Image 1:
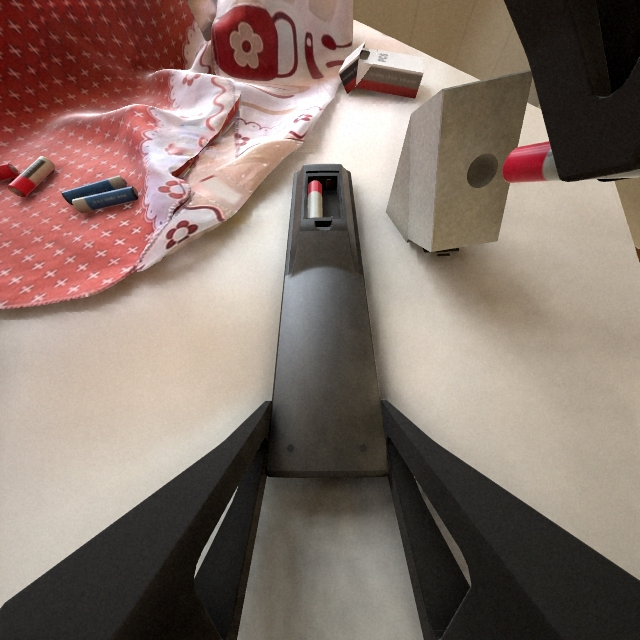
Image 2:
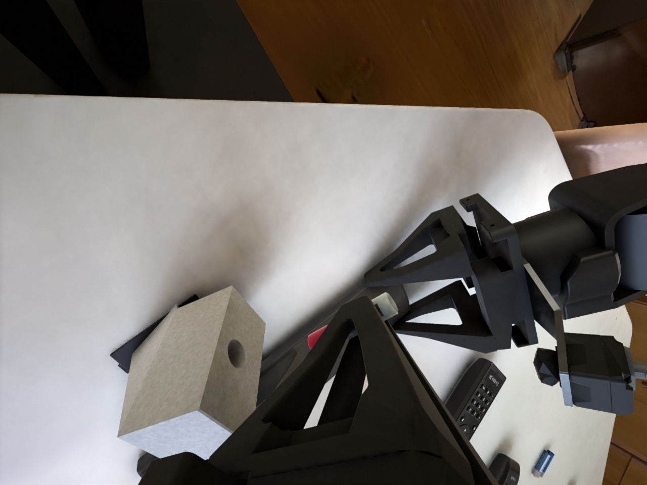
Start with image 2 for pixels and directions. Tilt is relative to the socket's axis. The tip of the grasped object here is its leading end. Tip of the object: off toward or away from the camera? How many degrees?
Away, 8°

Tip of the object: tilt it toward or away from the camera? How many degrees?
Toward, 8°

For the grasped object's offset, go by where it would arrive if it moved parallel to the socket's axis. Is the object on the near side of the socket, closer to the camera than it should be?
No

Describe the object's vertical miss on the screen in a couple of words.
Too far down

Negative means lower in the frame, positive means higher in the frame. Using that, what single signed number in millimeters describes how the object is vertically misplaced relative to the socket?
-8.6 mm

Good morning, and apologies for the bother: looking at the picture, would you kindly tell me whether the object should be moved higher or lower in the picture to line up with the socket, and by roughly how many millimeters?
Higher, by 8.6 mm

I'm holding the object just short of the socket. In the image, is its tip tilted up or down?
Down

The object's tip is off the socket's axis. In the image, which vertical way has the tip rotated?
Down

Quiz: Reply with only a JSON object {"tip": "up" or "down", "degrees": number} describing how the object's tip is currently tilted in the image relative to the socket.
{"tip": "down", "degrees": 8}
